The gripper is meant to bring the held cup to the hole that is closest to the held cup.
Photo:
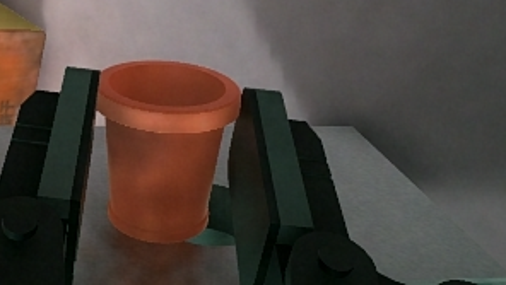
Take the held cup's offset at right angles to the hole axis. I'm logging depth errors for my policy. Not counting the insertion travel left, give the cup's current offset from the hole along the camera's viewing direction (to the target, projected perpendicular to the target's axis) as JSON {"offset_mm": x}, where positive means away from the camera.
{"offset_mm": -7.6}
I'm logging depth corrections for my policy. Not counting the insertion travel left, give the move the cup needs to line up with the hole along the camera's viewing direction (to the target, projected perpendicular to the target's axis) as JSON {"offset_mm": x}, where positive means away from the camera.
{"offset_mm": 7.6}
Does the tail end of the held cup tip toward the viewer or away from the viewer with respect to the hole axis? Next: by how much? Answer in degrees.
Toward, 1 degree
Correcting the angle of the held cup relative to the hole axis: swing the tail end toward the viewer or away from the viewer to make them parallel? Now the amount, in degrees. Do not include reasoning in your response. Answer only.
Away, 1 degree
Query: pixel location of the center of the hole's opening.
(205, 211)
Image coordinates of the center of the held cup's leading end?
(157, 216)
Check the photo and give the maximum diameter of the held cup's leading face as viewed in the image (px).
101 px
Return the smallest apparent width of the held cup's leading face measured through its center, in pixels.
53 px
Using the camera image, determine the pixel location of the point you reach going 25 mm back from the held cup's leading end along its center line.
(165, 104)
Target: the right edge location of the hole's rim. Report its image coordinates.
(267, 219)
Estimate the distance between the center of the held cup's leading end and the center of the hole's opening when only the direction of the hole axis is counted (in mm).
1.9 mm
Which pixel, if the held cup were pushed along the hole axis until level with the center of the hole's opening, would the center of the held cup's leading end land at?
(157, 224)
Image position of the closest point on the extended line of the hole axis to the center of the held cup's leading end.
(205, 203)
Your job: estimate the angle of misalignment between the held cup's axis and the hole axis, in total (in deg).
1 degree
